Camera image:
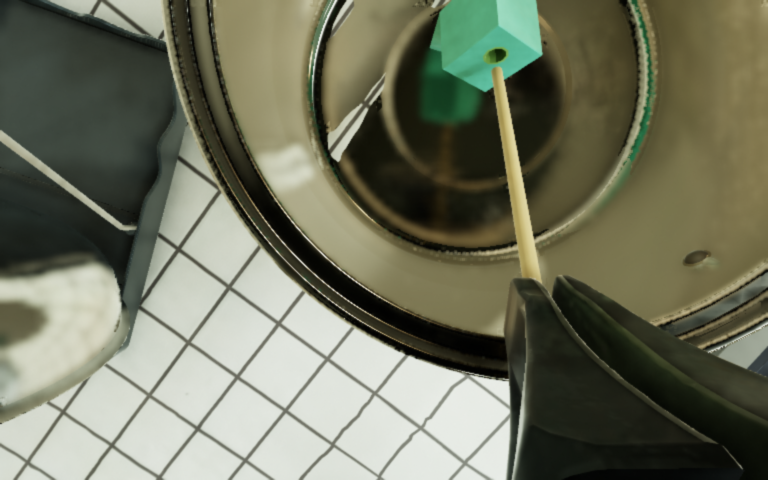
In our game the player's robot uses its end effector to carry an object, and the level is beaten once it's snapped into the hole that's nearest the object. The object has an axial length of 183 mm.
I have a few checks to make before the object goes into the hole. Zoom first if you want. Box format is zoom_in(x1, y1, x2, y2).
zoom_in(440, 30, 560, 150)
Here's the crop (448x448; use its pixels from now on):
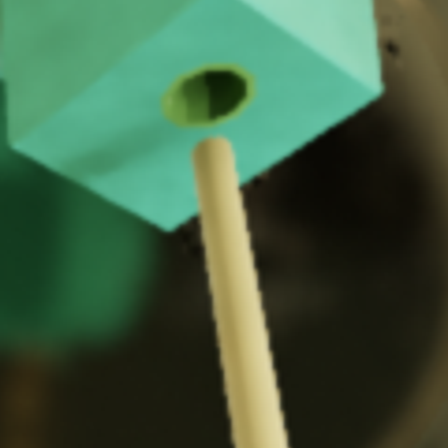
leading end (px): (211, 152)
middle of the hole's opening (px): (208, 96)
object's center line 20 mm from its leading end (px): (234, 292)
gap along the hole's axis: 7 mm
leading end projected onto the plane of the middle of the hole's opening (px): (206, 95)

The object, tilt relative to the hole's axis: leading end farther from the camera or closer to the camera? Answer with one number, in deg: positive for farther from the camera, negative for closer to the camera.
10

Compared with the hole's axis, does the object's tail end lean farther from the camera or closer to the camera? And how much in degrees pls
10° closer

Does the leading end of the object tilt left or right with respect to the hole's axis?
left

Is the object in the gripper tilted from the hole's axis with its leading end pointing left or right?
left
